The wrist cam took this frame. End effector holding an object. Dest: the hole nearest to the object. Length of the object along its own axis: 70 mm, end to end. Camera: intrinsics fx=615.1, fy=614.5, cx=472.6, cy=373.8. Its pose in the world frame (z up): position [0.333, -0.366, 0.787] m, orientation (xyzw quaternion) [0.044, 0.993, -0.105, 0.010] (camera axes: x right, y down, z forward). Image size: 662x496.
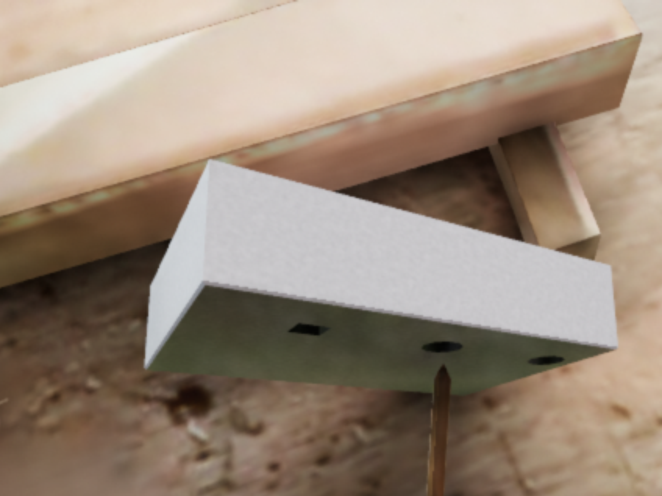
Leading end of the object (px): (443, 362)
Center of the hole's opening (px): (442, 347)
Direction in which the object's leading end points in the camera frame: [0.07, -1.00, -0.06]
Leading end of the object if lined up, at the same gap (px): (442, 357)
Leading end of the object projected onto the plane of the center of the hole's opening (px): (443, 352)
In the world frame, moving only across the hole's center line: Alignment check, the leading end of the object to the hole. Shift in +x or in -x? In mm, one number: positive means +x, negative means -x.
0
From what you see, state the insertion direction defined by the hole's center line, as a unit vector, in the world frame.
[-0.05, -1.00, 0.00]
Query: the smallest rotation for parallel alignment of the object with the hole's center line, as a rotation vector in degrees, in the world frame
[15, -1, 6]
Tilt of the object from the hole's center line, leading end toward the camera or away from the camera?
Toward
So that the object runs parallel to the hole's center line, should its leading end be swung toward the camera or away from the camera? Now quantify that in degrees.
Away, 15.7°
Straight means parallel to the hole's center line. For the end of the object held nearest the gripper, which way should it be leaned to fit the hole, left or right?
right
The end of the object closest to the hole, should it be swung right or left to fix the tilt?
It should be swung left.
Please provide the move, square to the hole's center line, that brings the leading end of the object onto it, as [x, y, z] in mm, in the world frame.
[-0.2, 0.0, 5.8]
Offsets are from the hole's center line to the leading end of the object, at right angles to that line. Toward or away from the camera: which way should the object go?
Toward the camera
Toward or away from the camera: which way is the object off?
Away from the camera
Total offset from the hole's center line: 6 mm
